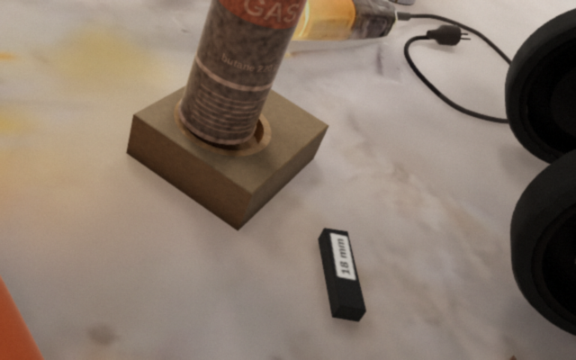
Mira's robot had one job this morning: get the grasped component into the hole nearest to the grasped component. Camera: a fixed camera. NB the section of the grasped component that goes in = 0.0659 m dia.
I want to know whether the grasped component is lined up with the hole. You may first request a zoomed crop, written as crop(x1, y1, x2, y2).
crop(50, 0, 320, 270)
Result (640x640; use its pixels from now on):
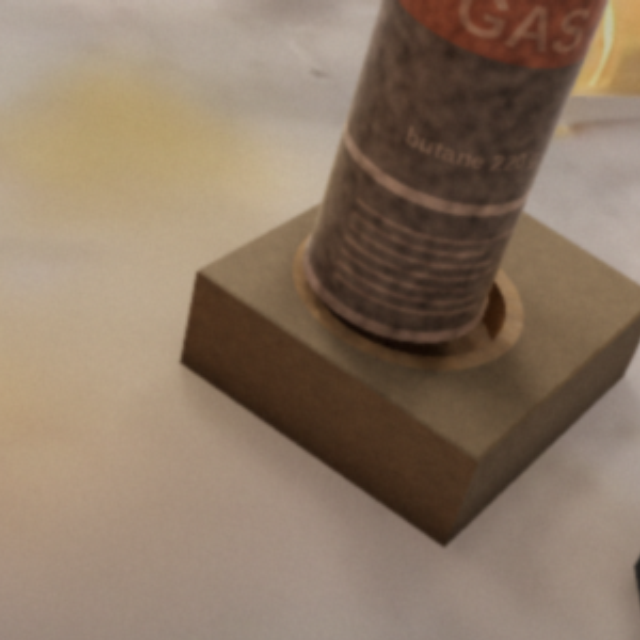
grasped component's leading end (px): [395, 280]
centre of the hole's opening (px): [410, 289]
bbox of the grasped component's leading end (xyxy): [302, 221, 484, 344]
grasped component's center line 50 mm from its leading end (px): [436, 164]
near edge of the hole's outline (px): [392, 349]
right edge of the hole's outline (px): [505, 319]
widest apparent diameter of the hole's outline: 200 px
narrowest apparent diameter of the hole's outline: 118 px
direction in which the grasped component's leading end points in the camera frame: [-0.35, 0.70, 0.63]
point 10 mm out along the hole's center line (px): [417, 267]
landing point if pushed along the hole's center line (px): [393, 286]
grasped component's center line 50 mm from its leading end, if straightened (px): [431, 163]
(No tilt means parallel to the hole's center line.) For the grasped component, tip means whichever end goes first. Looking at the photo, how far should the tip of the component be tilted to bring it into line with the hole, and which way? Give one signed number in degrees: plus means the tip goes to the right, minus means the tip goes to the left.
2°
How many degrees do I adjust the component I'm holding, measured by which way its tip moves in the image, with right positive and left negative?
2°
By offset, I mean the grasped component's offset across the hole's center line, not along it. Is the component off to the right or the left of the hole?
It's off to the left.
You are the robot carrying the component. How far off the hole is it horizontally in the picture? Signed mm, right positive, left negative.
-6.0 mm
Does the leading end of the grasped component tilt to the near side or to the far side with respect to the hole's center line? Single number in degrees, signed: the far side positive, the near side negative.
0
